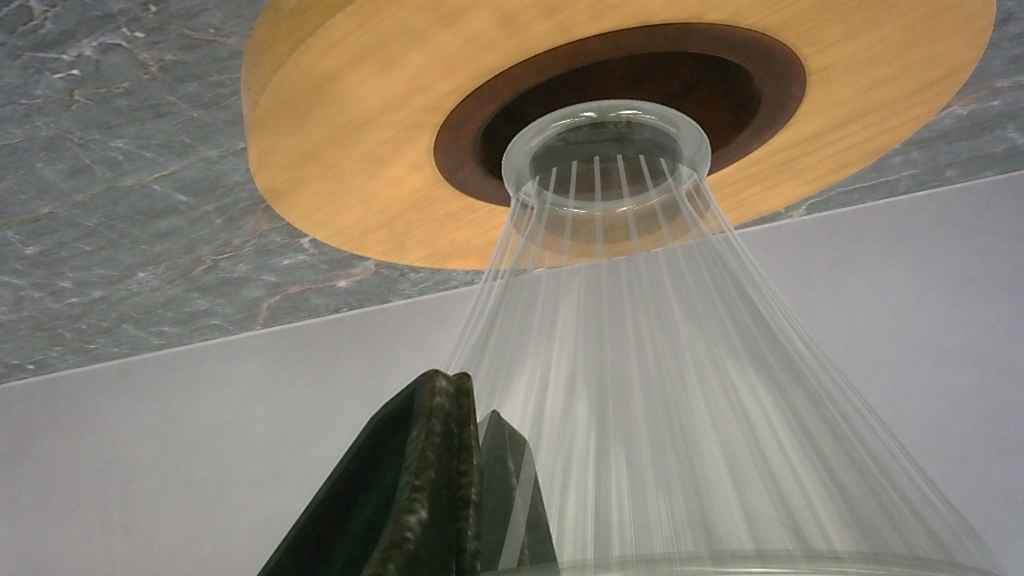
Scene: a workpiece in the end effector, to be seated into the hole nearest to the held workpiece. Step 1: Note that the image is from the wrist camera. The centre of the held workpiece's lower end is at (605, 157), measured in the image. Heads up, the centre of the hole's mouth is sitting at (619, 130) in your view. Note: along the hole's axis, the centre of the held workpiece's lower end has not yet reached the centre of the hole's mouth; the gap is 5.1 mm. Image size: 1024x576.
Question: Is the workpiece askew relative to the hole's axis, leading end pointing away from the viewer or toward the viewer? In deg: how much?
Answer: away, 8°

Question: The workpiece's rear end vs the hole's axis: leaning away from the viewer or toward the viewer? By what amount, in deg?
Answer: toward, 8°

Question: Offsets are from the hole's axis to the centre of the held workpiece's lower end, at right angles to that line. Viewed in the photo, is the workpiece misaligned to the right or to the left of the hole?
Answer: Left

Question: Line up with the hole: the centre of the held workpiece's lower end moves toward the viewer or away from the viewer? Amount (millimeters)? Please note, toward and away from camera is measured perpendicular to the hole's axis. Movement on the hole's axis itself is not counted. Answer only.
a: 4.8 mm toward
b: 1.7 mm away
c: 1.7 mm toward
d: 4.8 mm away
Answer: b

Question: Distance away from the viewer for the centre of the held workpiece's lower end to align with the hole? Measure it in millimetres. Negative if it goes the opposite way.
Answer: 1.7

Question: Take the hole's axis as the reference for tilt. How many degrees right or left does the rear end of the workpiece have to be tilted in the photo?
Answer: 6° right.

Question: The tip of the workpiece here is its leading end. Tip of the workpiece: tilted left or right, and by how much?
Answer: Right by 6°

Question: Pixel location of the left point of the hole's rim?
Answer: (481, 162)

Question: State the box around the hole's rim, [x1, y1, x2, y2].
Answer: [479, 53, 760, 193]

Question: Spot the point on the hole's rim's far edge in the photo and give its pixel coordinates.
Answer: (630, 185)

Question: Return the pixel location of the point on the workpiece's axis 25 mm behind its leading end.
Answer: (617, 295)

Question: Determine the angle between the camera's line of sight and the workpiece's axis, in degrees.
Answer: 57°

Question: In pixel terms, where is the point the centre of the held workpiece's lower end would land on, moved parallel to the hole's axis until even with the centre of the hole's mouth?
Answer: (599, 130)

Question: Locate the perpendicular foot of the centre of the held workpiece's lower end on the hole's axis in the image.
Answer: (625, 157)

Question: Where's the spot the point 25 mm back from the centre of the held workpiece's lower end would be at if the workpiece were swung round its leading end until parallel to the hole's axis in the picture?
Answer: (636, 301)

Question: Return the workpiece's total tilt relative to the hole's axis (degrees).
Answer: 10°
